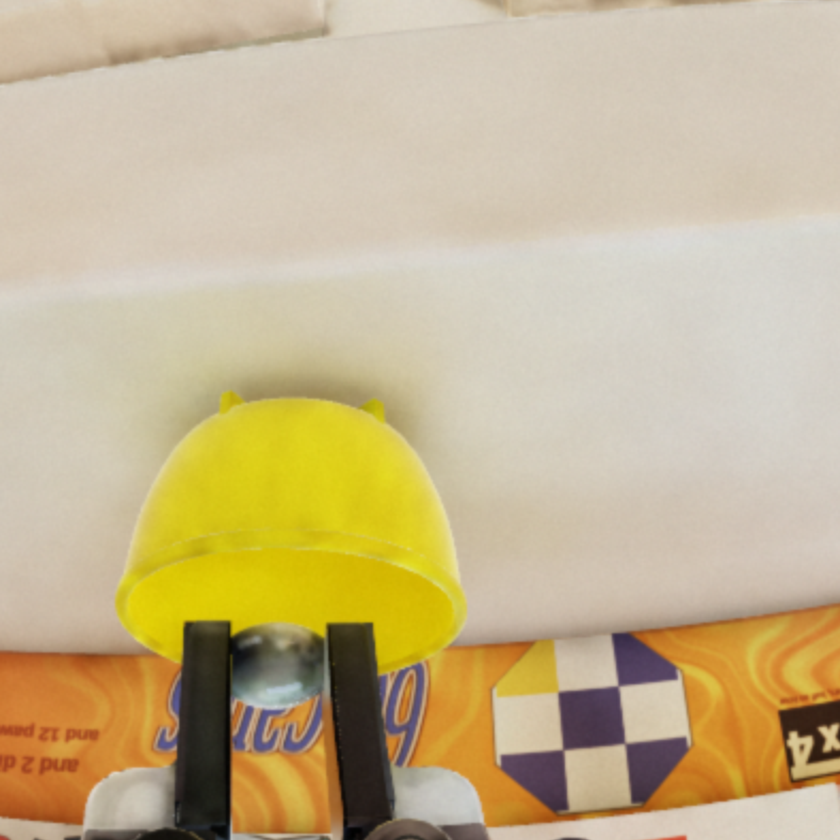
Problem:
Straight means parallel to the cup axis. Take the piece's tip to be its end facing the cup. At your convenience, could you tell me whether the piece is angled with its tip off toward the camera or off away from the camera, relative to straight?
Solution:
Away
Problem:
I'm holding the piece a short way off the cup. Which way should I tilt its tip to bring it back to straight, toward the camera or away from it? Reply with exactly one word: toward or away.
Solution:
toward
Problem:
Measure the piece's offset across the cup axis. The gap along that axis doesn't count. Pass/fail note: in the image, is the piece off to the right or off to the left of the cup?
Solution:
Off to the left
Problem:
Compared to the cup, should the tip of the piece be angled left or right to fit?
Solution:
Right.
